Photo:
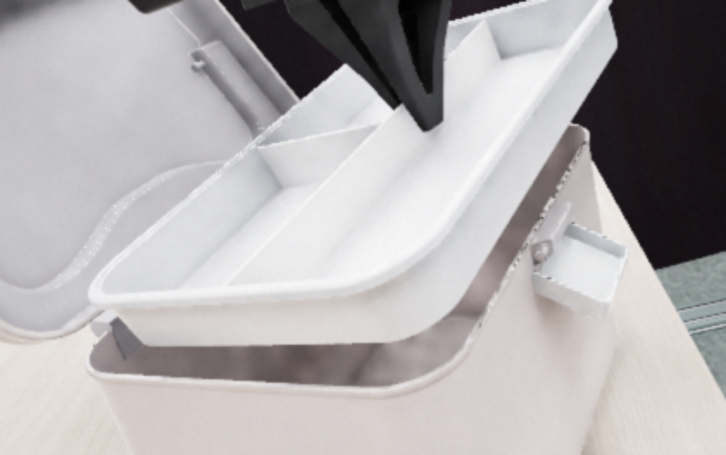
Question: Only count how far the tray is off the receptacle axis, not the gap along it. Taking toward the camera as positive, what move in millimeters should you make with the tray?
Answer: -13.0 mm
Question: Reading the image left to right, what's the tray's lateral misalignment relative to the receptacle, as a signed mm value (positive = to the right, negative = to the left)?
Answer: +18.4 mm
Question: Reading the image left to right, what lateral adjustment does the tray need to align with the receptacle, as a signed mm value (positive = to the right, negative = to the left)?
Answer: -18.4 mm
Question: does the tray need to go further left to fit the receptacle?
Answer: yes
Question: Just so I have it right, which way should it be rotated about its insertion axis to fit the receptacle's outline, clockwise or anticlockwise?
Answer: Anticlockwise
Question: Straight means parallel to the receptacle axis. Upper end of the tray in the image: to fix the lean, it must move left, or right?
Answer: right
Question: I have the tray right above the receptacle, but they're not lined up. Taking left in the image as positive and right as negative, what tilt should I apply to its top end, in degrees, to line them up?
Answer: -11°
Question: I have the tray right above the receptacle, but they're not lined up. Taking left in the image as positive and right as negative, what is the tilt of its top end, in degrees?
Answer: 11°
